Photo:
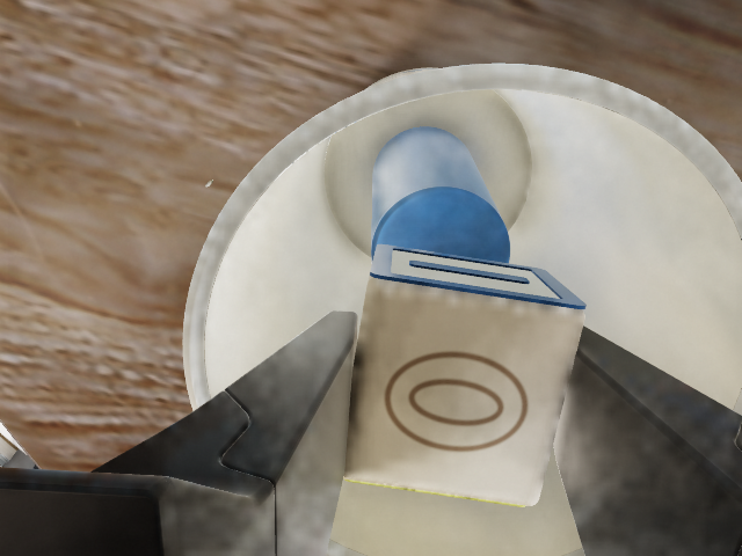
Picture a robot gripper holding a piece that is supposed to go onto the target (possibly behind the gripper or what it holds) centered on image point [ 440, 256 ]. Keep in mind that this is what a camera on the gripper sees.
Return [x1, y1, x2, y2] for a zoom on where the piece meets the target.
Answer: [230, 120, 640, 530]
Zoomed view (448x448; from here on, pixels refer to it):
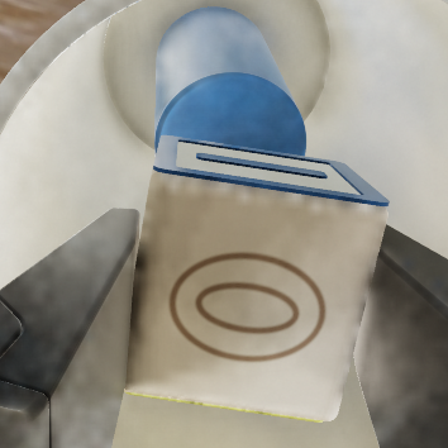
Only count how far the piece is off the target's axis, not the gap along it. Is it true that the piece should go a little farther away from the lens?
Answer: No
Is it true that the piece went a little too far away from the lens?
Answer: Yes
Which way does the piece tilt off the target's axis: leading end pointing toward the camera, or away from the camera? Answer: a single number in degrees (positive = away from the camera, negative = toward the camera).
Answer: 10
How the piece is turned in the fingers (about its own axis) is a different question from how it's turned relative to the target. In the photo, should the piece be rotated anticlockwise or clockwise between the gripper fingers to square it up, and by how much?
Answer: It should be rotated 7° anticlockwise between the fingers.
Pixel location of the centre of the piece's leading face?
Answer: (233, 238)
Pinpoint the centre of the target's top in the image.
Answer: (230, 148)
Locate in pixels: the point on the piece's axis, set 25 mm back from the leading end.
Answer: (249, 302)
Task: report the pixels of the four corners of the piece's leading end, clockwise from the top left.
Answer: (160, 130), (343, 161), (301, 339), (129, 311)
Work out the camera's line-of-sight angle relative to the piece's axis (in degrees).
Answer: 20°
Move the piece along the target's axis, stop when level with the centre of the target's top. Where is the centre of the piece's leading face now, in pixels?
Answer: (220, 169)
